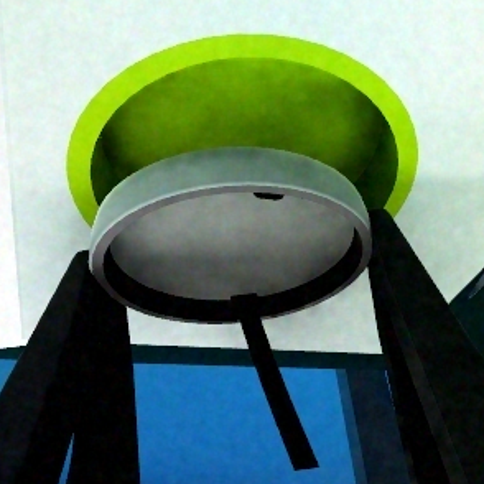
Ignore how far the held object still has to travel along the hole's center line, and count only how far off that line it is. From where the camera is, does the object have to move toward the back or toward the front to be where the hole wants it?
front

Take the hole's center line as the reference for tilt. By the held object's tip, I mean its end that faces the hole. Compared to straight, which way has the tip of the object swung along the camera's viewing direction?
Toward the camera

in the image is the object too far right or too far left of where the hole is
too far left

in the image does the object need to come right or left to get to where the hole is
right
